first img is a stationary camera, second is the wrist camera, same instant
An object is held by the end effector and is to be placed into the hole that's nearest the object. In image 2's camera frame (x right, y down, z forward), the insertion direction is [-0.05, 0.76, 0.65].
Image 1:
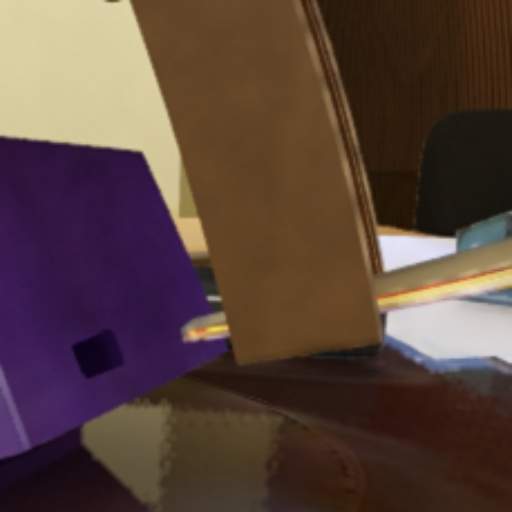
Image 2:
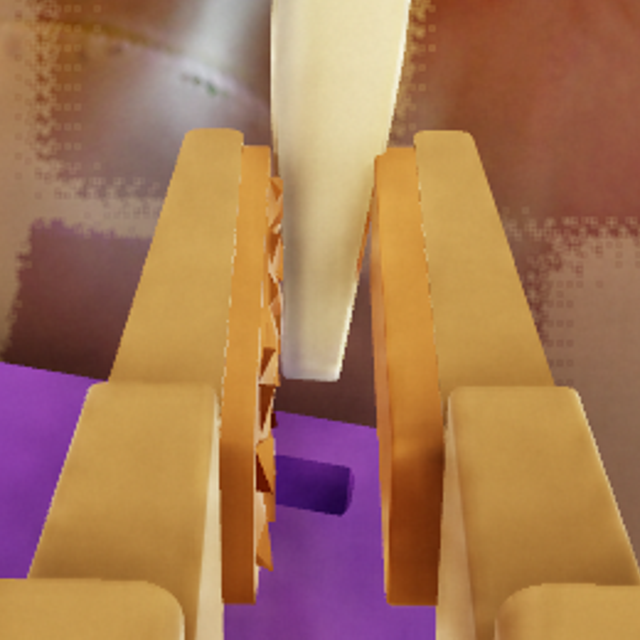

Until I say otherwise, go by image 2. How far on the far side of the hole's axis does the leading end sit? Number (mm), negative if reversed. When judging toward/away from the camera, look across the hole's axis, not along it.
2
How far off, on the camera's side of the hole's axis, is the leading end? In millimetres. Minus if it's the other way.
-2
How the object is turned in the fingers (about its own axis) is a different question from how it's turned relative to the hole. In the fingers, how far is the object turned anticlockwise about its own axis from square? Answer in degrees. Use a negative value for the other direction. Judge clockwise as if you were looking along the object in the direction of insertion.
0
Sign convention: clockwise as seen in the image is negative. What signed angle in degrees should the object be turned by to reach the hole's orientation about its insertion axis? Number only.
-9
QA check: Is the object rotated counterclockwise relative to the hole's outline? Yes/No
Yes
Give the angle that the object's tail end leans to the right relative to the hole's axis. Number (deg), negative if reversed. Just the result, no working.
0
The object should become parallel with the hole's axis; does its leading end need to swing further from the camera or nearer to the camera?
Further
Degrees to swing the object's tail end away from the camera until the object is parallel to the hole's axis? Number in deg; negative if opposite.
-12
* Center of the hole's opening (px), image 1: [99, 353]
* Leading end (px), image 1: [189, 330]
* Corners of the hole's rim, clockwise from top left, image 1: [69, 341], [112, 327], [126, 363], [84, 380]
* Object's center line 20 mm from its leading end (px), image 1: [365, 295]
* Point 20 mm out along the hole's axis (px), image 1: [242, 290]
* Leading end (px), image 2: [310, 373]
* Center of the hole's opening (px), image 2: [296, 482]
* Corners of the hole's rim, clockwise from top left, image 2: [245, 448], [357, 468], [348, 517], [233, 496]
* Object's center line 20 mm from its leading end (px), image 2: [327, 162]
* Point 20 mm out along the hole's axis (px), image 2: [308, 327]
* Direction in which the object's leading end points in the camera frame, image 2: [-0.06, 0.87, 0.48]
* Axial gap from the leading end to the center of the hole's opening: 13 mm
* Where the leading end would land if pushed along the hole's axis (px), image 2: [302, 467]
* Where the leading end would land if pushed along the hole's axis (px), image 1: [102, 366]
